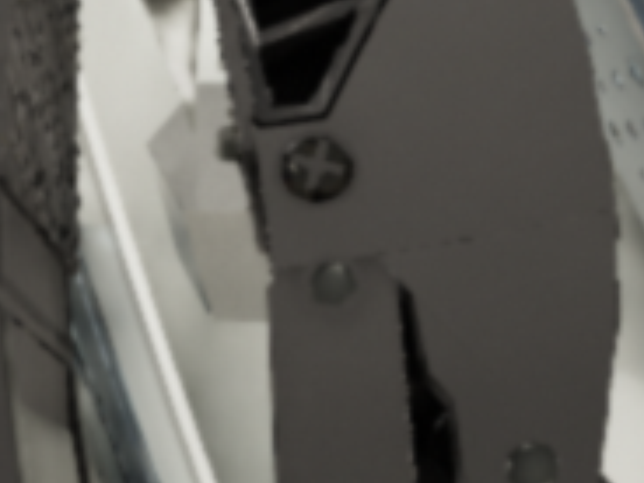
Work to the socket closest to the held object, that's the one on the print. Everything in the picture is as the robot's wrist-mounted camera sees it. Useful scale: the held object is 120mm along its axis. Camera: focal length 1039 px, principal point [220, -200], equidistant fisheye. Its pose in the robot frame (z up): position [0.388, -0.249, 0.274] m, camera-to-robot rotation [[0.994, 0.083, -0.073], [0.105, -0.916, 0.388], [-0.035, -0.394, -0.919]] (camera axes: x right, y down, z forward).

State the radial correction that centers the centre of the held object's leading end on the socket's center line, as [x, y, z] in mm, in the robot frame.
[7.0, 1.2, 0.3]

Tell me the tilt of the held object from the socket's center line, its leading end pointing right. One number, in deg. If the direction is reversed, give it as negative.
-1
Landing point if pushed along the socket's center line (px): [199, 146]
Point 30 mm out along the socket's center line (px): [220, 40]
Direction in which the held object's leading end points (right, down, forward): [0.08, 0.79, 0.61]

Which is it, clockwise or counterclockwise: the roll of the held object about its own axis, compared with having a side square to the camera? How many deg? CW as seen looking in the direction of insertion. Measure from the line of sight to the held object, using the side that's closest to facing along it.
Unclear from this view: somewhere between 15° clockwise and 14° counterclockwise. A closer look or another angle would help.

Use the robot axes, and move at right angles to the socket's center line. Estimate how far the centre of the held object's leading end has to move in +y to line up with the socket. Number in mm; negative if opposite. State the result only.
+1
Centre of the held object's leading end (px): [192, 117]

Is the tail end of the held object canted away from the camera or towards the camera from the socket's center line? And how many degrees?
2° towards

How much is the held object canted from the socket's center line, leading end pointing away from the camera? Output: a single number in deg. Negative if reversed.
+2
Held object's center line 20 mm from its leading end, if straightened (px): [177, 46]

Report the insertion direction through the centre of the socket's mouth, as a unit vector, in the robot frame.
[0.13, -0.50, -0.86]

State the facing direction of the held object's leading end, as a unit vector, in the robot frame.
[0.10, -0.48, -0.87]
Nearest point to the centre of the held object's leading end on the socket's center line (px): [232, 114]

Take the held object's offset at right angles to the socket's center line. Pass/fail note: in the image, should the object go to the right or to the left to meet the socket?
To the right
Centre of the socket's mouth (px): [237, 143]
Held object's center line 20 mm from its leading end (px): [180, 48]
